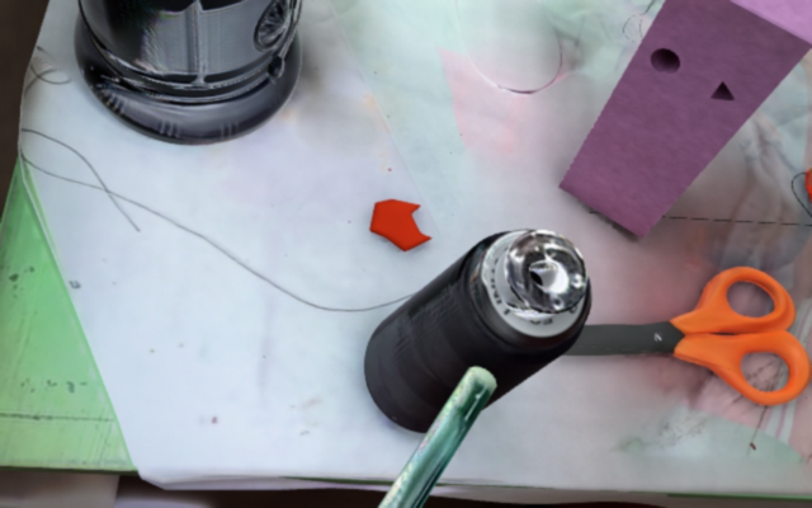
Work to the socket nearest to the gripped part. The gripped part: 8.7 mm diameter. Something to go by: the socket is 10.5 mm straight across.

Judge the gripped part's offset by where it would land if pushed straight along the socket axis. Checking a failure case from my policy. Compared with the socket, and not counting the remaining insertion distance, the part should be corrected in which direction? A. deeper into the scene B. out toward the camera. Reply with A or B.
A
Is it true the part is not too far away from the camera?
Yes
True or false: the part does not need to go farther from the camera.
False
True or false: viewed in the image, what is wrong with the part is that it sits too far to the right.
True
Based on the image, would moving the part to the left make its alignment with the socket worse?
No
